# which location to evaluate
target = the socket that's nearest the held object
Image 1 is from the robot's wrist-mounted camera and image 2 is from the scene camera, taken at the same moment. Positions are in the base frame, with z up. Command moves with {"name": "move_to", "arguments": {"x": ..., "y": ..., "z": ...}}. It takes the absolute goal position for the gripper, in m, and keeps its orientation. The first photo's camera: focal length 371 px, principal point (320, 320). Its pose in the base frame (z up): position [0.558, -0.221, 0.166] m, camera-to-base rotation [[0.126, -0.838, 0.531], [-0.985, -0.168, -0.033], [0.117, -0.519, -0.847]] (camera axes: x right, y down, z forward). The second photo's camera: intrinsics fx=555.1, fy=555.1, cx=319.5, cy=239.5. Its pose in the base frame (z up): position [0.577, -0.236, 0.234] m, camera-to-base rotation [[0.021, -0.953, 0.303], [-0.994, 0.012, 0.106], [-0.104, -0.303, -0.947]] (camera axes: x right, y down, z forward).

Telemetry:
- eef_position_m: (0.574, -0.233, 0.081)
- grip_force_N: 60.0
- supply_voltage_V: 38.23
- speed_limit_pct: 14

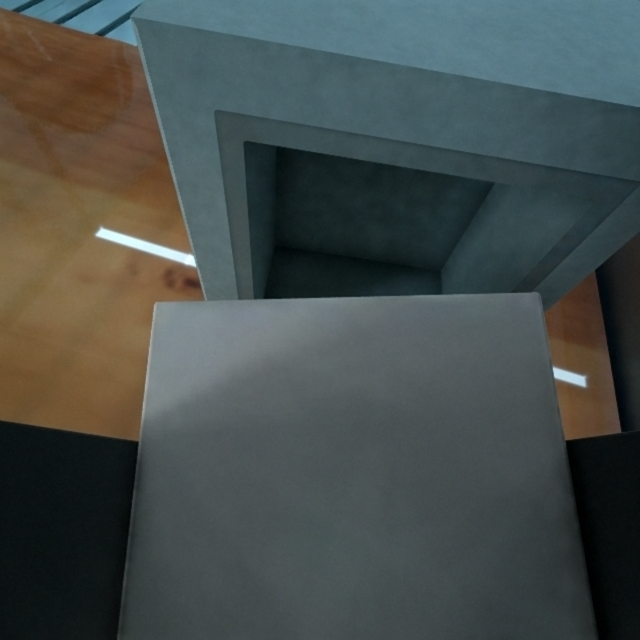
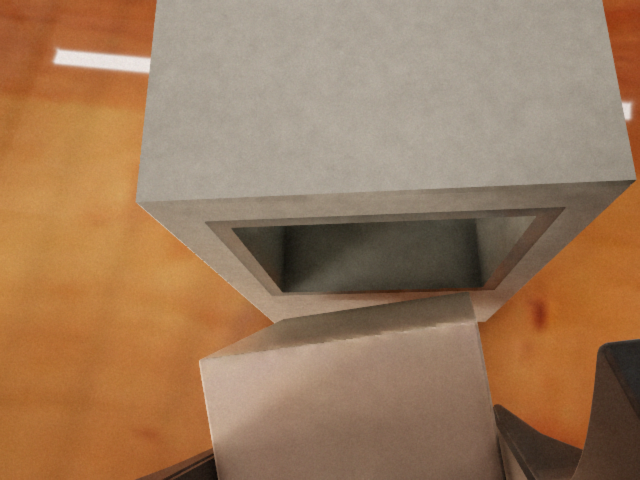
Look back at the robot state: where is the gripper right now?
(0.574, -0.233, 0.081)

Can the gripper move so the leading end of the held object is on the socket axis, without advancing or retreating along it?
{"name": "move_to", "arguments": {"x": 0.574, "y": -0.240, "z": 0.086}}
